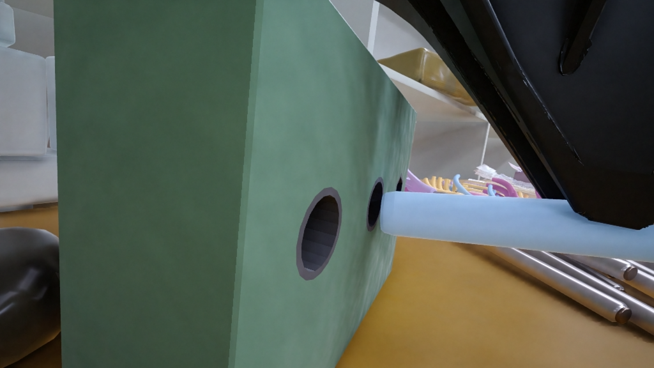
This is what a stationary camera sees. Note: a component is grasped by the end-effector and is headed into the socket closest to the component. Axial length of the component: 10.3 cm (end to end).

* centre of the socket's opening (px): (375, 204)
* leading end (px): (382, 212)
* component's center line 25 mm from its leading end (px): (477, 219)
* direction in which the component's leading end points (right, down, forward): [-0.95, -0.05, 0.30]
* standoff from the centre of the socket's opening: 2.4 mm
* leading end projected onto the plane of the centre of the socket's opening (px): (374, 210)

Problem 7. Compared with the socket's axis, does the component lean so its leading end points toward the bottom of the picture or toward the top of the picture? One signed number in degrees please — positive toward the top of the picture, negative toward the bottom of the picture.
-8

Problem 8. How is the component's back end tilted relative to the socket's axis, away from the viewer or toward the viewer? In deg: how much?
6° away

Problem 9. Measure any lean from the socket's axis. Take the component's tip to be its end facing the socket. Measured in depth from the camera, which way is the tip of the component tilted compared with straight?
Toward the camera
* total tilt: 10°
